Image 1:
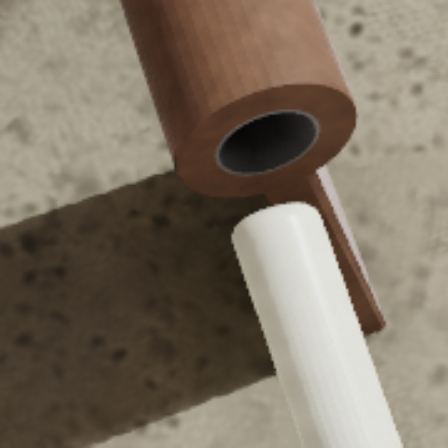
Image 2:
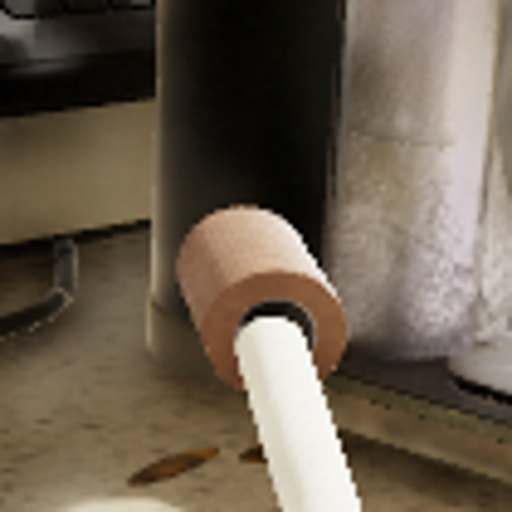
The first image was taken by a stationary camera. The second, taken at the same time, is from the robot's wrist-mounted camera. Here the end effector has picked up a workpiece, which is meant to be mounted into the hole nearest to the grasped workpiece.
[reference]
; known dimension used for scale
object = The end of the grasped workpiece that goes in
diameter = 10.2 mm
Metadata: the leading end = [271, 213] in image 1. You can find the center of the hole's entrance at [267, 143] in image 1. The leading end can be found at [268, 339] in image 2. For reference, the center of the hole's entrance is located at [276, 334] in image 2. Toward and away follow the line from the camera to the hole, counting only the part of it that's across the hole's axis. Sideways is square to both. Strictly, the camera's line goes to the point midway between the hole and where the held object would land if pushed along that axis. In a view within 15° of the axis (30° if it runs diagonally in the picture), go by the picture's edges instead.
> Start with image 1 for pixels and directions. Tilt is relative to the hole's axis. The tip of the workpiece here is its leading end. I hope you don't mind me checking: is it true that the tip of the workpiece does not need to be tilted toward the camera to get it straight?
Yes
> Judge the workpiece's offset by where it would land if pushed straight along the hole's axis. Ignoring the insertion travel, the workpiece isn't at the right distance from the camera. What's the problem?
It's too close to the camera.
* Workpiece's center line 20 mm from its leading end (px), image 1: [328, 387]
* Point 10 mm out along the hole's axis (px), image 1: [294, 217]
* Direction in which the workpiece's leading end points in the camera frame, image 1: [-0.31, -0.95, 0.10]
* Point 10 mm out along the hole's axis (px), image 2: [286, 354]
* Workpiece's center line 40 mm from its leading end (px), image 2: [312, 503]
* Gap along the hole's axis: 10 mm
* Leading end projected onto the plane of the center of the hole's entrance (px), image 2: [259, 320]
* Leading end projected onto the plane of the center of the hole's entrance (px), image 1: [244, 138]
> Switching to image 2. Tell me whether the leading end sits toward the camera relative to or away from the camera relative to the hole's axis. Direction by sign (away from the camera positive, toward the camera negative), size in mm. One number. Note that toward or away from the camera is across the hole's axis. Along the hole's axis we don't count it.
-3
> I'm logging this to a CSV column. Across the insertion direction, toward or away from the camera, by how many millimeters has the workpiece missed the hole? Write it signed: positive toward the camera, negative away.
3
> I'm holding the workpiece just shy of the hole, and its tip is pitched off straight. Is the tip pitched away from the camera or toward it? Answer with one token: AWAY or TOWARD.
TOWARD
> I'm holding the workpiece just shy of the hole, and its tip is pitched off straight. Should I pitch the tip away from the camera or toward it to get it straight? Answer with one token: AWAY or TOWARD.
AWAY
